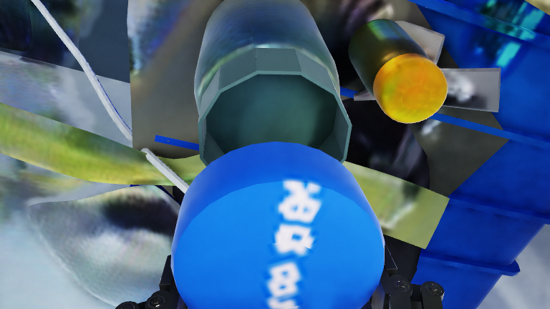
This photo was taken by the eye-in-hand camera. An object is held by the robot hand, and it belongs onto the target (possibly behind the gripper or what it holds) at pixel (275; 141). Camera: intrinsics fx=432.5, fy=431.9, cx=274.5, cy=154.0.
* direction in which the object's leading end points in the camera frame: [-0.06, -0.45, 0.89]
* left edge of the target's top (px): [197, 150]
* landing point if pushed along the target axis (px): [269, 176]
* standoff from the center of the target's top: 0.032 m
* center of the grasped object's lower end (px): [273, 225]
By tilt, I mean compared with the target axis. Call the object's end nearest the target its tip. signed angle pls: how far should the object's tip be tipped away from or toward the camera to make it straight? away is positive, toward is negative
-7°
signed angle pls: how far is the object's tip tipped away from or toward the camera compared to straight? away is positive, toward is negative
+7°
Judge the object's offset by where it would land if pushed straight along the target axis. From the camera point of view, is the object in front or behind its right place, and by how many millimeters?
Behind, 18 mm
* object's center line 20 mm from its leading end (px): [277, 258]
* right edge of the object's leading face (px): [366, 214]
